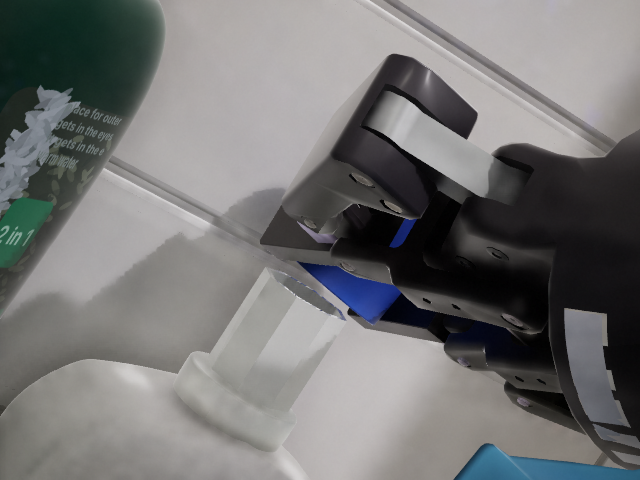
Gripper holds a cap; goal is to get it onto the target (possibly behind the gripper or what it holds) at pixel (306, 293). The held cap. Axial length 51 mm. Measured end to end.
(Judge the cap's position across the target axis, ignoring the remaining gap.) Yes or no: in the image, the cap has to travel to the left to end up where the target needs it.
Yes
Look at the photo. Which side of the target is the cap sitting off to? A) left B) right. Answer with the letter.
B
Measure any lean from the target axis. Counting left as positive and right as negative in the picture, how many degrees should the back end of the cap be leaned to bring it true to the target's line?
7°
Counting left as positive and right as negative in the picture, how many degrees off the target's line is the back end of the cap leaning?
-7°
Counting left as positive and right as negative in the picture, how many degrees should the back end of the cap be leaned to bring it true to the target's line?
7°
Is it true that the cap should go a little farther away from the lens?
No
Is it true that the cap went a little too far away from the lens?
Yes
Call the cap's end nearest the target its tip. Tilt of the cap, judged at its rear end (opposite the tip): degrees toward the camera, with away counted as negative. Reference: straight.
-6°
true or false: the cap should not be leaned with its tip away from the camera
false
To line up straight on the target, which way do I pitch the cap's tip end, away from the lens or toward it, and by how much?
Away from the lens, 6°
